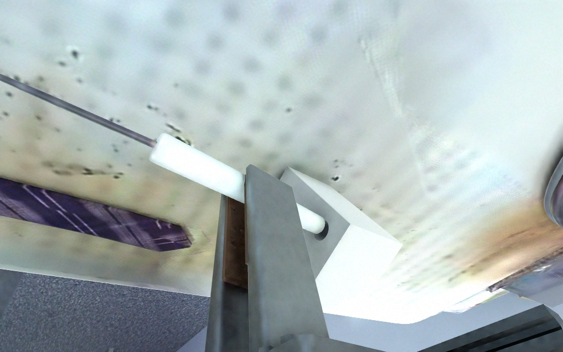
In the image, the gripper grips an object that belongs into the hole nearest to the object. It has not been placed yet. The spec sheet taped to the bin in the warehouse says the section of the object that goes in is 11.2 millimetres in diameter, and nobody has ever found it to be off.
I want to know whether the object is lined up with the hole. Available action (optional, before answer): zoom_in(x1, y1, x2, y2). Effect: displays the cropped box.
zoom_in(280, 180, 380, 280)
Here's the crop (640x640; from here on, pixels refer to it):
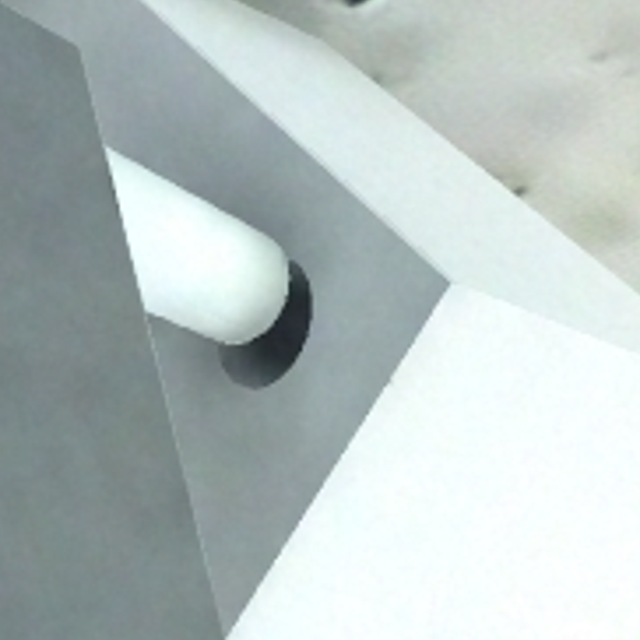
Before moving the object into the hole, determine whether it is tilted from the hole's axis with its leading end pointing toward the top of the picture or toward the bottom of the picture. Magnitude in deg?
down, 4.2°
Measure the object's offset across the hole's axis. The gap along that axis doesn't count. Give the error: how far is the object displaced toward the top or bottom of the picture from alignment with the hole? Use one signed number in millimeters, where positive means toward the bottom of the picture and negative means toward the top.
-2.0 mm
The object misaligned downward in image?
No
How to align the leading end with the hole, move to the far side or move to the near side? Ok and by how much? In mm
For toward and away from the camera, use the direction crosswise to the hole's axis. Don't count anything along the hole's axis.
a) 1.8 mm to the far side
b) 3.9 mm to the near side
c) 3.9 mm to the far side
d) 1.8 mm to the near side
d
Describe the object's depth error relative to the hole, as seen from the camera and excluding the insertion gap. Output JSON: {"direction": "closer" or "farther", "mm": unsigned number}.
{"direction": "farther", "mm": 1.8}
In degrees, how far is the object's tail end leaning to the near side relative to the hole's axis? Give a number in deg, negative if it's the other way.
0.5
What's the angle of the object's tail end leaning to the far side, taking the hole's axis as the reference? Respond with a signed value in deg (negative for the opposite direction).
-0.5
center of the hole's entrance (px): (263, 321)
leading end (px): (255, 294)
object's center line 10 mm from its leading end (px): (174, 255)
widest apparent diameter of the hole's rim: 138 px
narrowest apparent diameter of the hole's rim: 90 px
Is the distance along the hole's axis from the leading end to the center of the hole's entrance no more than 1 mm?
yes
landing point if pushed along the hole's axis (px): (258, 295)
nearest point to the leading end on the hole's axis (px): (261, 320)
